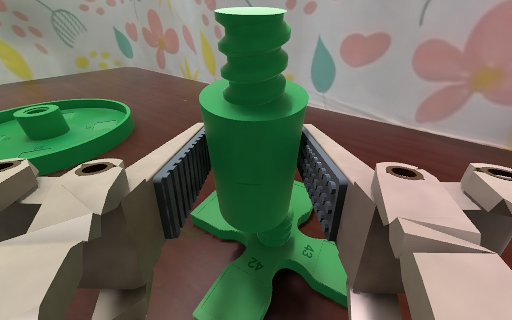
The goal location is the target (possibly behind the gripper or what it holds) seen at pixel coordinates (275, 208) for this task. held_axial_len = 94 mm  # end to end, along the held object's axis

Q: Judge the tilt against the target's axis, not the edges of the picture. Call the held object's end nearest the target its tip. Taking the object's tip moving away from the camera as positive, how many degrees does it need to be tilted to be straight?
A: -7°
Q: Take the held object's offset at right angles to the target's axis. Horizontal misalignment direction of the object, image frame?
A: left
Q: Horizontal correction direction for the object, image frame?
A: right
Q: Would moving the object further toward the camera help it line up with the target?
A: No
